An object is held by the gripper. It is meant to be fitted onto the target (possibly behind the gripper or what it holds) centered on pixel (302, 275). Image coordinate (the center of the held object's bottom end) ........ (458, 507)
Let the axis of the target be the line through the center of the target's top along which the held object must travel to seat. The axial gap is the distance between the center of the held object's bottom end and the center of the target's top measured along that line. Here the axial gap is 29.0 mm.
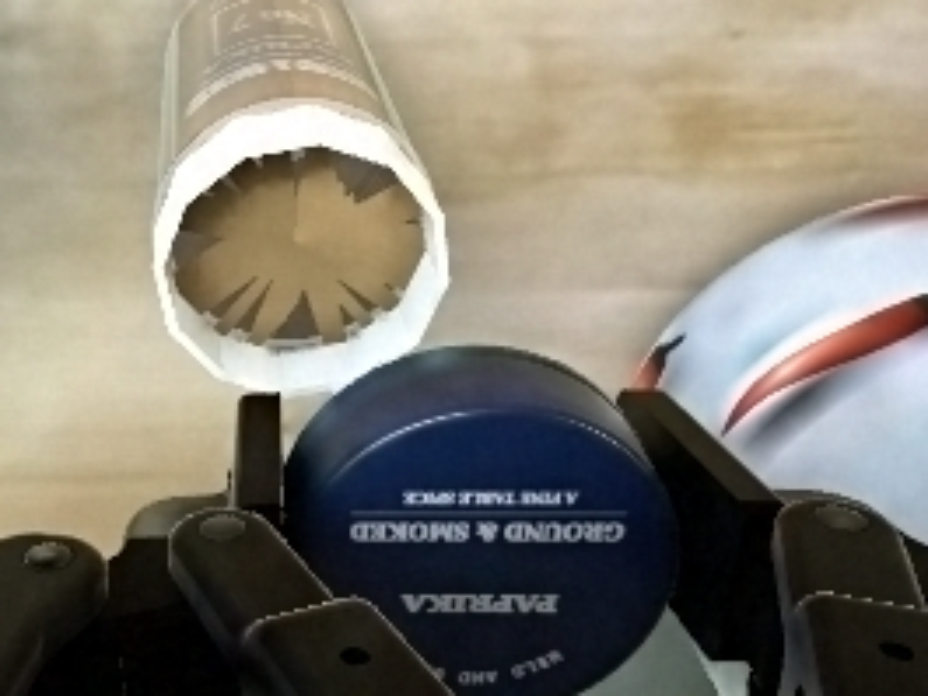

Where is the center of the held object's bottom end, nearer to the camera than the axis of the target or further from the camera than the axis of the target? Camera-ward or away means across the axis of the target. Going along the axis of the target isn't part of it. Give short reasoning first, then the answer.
Leading end at (458, 507), target at (302, 275)
Gap along the axis ≈ 29.0 mm
Pushed straight on, it lands at (420, 392)
Its miss has a component of 144.1 px further from the camera
Scale that way ≈ 5.29 px/mm
Offset = 144.1 / 5.29 = 27.2 mm
Answer: further
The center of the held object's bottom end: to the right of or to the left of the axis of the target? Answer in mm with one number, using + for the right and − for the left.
12.9
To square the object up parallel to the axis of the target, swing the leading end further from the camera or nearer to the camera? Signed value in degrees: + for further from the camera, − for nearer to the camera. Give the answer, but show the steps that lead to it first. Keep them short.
Leading end at (458, 507)
10 mm back along its center line: (472, 549)
If it were straight, that would be at (475, 556)
The difference has a component of 6.2 px nearer to the camera
At about 5.49 px/mm, that's 6.2 / 5.49 = 1.1 mm
Its tail end leans asin(1.1 / 10) = 6° that way, so its leading end points further from the camera
Answer: -6
